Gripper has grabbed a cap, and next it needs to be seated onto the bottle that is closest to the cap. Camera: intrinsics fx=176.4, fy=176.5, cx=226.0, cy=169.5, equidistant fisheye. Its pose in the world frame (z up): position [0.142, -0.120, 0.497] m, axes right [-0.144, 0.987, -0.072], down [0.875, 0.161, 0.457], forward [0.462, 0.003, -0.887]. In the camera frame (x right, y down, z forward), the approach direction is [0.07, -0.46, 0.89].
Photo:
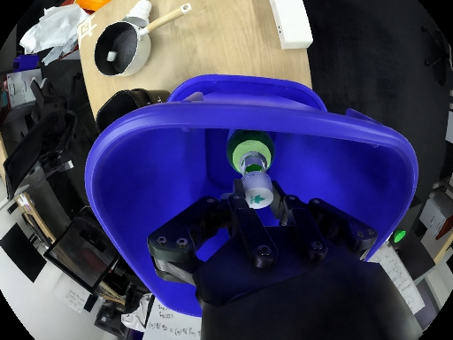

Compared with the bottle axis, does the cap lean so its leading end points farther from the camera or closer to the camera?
closer

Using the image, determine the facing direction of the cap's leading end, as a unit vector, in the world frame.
[-0.25, -0.08, -0.97]

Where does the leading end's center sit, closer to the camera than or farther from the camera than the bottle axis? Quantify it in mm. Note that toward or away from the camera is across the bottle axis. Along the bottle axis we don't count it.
farther, 2.3 mm

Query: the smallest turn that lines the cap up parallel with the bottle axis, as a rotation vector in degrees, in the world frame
[5, -14, 0]
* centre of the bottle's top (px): [254, 173]
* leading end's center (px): [255, 182]
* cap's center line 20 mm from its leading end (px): [257, 198]
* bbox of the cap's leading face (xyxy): [240, 170, 270, 192]
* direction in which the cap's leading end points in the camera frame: [0.02, -0.67, 0.74]
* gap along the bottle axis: 13.6 mm
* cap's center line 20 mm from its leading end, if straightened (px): [257, 194]
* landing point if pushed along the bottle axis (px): [254, 175]
